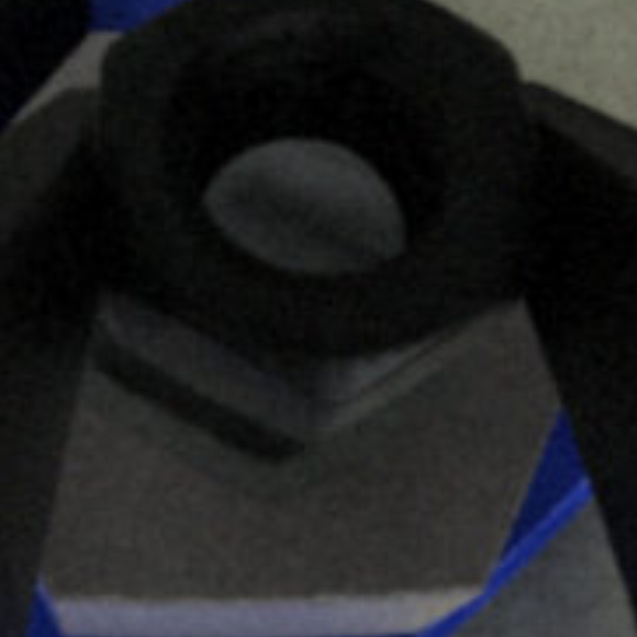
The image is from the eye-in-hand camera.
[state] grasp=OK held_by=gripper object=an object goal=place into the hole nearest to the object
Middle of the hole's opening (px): (262, 282)
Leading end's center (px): (296, 244)
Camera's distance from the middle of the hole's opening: 13.9 cm
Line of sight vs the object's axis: 20°
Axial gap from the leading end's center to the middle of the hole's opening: 18.9 mm
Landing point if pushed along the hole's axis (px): (273, 315)

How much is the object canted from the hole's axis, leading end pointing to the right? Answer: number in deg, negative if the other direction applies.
1

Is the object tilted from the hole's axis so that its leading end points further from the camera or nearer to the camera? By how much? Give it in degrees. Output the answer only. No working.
11° further

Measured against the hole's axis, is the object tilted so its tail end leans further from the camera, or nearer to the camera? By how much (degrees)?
11° nearer

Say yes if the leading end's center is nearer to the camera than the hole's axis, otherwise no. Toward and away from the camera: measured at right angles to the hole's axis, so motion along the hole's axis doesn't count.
Yes

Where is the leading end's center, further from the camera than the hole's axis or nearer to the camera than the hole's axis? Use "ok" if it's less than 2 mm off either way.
Nearer
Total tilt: 11°
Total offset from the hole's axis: 5.1 mm
